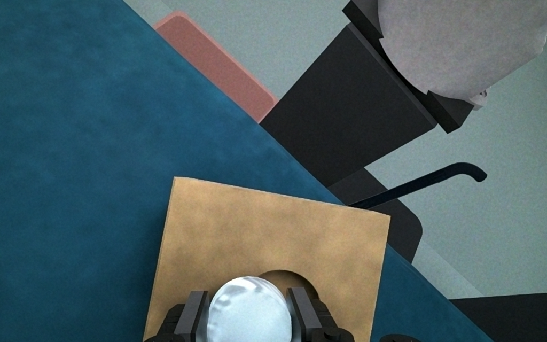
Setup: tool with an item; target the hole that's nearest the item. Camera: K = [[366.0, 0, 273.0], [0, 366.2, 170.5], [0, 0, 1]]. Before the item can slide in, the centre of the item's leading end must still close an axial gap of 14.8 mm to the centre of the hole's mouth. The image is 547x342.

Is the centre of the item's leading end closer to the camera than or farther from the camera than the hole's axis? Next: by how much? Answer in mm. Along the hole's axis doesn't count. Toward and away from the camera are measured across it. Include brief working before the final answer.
Leading end at (248, 315), hole at (280, 311)
Gap along the axis ≈ 14.8 mm
Pushed straight in, it lands at (250, 303)
Its miss has a component of 6.3 px closer to the camera
Scale that way ≈ 2.26 px/mm
Offset = 6.3 / 2.26 = 2.8 mm
So: 2.8 mm closer

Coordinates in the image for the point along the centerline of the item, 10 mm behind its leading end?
(248, 325)

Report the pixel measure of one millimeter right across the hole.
2.2

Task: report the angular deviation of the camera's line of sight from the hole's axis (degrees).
19

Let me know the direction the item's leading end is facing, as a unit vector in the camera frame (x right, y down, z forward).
[-0.06, 0.04, 1.00]

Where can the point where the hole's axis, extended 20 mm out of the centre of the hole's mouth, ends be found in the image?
(281, 329)

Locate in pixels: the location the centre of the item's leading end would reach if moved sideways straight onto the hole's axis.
(280, 324)
